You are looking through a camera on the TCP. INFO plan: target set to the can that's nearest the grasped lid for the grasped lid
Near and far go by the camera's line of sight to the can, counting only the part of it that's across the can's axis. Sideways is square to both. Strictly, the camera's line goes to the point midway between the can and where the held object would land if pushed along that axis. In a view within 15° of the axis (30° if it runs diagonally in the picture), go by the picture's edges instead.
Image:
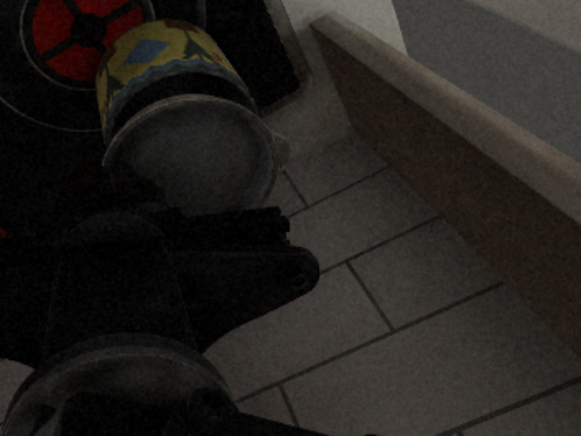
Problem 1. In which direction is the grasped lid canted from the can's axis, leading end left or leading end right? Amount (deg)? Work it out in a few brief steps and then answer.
Leading end at (185, 161)
10 mm back along its center line: (190, 177)
If it were straight, that would be at (192, 177)
The difference has a component of 1.3 px left
At about 2.79 px/mm, that's 1.3 / 2.79 = 0.5 mm
Its back end leans asin(0.5 / 10) = 3° that way, so its leading end points right
So: Right, 3 degrees
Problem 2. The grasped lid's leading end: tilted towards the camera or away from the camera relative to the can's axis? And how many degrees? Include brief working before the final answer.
Leading end at (185, 161)
10 mm back along its center line: (190, 177)
If it were straight, that would be at (192, 177)
The difference has a component of 0.6 px towards the camera
At about 2.15 px/mm, that's 0.6 / 2.15 = 0.3 mm
Its back end leans asin(0.3 / 10) = 2° that way, so its leading end points away from the camera
So: Away, 2 degrees
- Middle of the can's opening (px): (184, 139)
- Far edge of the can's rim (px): (205, 192)
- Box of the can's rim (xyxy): [111, 73, 256, 197]
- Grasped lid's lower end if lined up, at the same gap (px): (192, 158)
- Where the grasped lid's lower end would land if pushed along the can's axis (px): (178, 142)
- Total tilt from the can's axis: 3 degrees
